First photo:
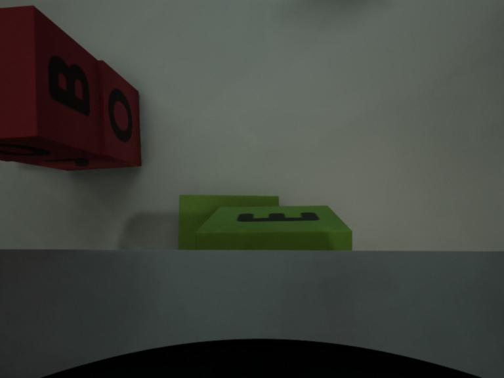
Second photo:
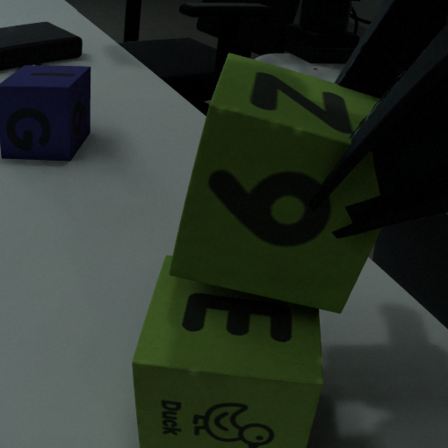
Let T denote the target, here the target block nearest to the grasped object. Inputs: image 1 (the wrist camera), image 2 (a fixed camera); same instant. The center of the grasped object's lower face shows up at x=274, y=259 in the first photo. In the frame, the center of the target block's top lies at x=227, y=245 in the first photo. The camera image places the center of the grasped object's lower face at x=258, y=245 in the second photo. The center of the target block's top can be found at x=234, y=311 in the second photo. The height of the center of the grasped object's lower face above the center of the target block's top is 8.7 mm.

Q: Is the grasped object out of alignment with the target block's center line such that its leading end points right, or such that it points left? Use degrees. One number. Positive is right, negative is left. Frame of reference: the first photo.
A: +1.0

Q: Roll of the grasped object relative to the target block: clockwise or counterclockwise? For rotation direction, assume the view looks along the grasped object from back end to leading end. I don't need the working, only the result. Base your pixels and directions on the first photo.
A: counterclockwise

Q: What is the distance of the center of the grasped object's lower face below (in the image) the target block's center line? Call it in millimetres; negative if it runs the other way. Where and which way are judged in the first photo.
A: +5

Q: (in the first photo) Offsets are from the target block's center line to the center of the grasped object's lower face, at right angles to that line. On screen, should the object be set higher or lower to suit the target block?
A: higher

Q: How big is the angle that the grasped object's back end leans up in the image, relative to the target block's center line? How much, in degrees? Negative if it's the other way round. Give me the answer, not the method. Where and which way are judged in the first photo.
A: -8.9
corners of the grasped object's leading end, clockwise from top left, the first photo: x=219, y=207, x=328, y=205, x=328, y=310, x=222, y=309
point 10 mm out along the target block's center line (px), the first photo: x=225, y=247
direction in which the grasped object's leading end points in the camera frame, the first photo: [0.06, -0.11, 0.99]
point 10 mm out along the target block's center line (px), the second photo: x=237, y=283
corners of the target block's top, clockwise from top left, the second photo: x=165, y=253, x=318, y=272, x=323, y=384, x=129, y=361
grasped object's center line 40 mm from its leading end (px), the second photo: x=299, y=129
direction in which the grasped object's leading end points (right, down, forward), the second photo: [-0.33, 0.74, 0.59]
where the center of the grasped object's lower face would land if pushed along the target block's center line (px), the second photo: x=255, y=268
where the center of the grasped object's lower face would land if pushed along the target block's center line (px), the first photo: x=273, y=256
